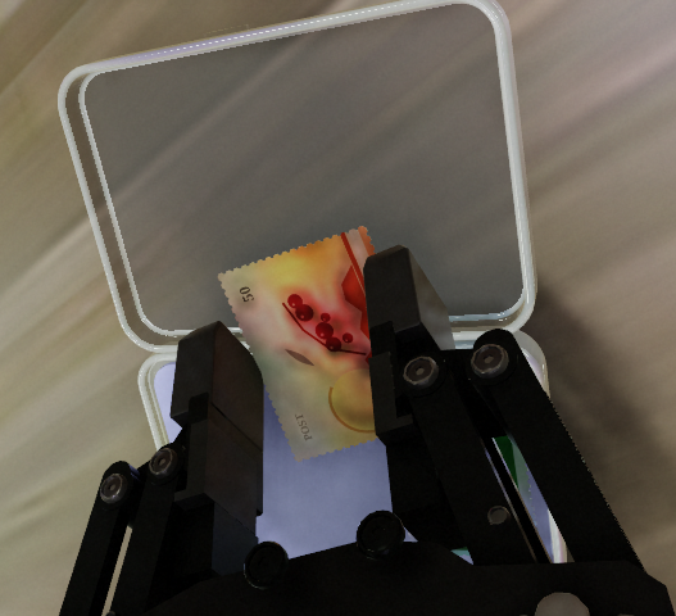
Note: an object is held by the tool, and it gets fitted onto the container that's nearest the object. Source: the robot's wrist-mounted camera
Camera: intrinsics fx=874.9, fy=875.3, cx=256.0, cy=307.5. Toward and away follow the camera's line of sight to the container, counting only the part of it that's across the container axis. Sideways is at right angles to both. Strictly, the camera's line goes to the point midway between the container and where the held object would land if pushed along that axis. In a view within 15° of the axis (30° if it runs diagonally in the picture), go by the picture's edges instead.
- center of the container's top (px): (314, 346)
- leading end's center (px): (330, 347)
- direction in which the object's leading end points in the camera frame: [0.26, -0.36, 0.90]
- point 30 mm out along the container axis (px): (259, 428)
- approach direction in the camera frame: [0.35, -0.40, 0.85]
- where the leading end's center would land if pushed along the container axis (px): (334, 341)
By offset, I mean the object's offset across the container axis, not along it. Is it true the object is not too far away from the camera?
Yes
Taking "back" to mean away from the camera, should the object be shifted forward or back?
back
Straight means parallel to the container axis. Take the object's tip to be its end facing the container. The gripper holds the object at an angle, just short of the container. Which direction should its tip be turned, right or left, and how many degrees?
Right, 3 degrees
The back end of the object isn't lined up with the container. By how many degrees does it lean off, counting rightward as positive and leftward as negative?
+3°
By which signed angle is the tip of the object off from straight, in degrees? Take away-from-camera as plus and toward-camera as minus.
+6°
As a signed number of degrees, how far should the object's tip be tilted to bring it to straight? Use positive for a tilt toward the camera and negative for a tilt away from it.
+6°
